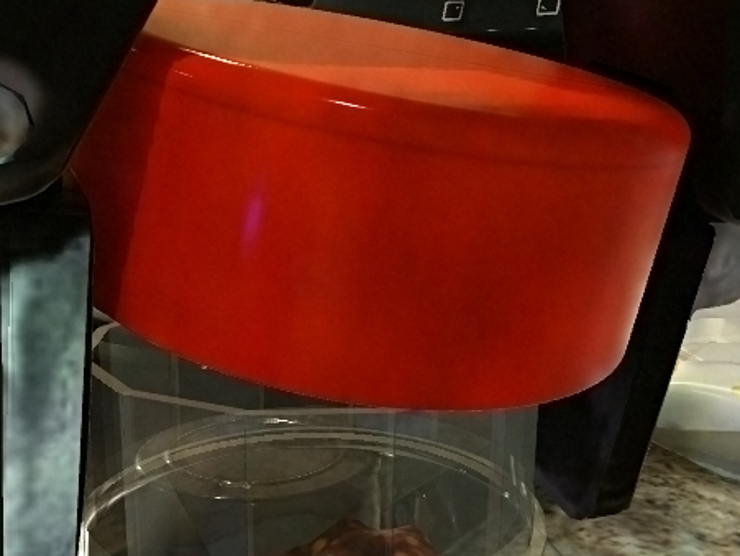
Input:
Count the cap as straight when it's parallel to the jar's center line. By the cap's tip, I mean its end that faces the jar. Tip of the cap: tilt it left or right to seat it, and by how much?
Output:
Right by 9°
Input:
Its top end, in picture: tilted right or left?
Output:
right
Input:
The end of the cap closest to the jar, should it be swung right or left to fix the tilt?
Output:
It should be swung right.
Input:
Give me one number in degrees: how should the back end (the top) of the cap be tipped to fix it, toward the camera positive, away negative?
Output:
-10°
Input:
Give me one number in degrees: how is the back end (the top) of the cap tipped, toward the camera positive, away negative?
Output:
+10°
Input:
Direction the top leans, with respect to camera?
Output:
Toward the camera.
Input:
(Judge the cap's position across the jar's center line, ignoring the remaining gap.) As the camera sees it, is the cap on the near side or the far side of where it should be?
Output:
the near side
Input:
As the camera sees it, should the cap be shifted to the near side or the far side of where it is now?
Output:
the far side
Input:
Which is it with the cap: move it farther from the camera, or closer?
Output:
Move it farther from the camera, 6.2 mm.
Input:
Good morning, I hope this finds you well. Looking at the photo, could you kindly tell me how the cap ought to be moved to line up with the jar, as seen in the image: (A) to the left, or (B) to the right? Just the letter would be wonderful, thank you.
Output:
A
